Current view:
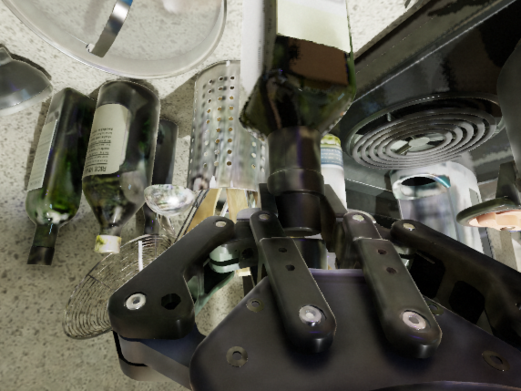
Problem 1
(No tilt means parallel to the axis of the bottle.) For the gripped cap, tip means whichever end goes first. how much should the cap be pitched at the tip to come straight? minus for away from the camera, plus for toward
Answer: -4°

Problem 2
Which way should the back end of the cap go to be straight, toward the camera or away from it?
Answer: Toward the camera, by 4°.

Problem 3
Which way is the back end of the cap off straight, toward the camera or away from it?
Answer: Away from the camera, by 4°.
